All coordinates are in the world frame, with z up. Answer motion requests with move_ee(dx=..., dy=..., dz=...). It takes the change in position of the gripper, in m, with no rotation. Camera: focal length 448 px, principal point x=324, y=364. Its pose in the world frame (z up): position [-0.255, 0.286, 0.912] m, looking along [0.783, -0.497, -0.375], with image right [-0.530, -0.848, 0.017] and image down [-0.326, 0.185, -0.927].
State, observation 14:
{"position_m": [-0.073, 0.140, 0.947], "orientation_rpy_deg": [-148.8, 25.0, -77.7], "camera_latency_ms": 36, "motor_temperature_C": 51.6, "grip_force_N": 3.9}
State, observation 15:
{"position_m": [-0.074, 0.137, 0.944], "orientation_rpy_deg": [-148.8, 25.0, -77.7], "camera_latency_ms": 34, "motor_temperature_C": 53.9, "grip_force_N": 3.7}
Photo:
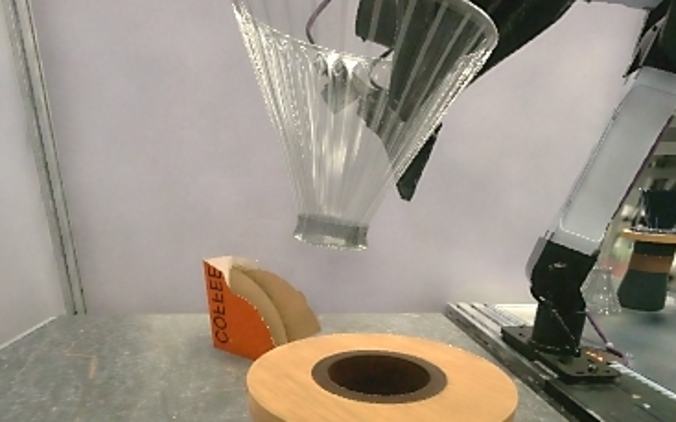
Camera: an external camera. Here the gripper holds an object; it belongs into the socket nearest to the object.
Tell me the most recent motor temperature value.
53.9 C
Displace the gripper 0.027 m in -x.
move_ee(dx=-0.027, dy=0.000, dz=0.000)
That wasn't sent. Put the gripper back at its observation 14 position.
move_ee(dx=0.001, dy=0.003, dz=0.003)
